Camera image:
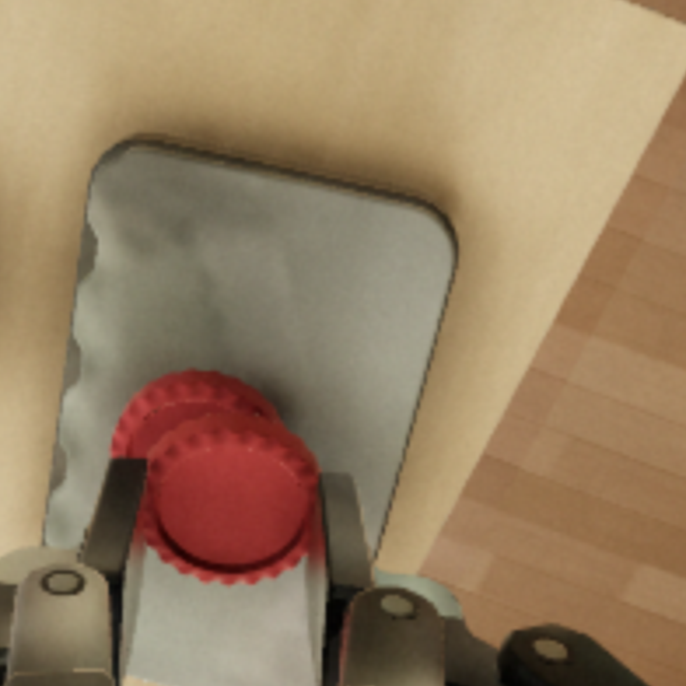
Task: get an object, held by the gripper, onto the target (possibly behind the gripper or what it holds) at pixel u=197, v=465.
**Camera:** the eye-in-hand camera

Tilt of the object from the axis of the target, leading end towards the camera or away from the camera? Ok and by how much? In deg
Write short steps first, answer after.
If it were straight, the object would be seen about 32° from end-on
It's seen about 37° from end-on
Its tail end leans 37 - 32 = 5° away from the camera, so its leading end points towards the camera
Answer: 5 degrees towards
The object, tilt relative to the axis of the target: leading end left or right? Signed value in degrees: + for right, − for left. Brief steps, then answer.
Leading end at (231, 489)
10 mm back along its center line: (230, 526)
If it were straight, that would be at (225, 522)
The difference has a component of 5.7 px right
At about 6.15 px/mm, that's 5.7 / 6.15 = 0.9 mm
Its tail end leans asin(0.9 / 10) = 5° that way, so its leading end points left
Answer: -5
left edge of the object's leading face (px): (139, 473)
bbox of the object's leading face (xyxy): [139, 410, 324, 562]
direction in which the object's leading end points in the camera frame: [0.03, -0.41, 0.91]
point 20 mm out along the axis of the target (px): (180, 530)
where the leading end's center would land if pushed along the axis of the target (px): (234, 472)
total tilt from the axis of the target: 7 degrees
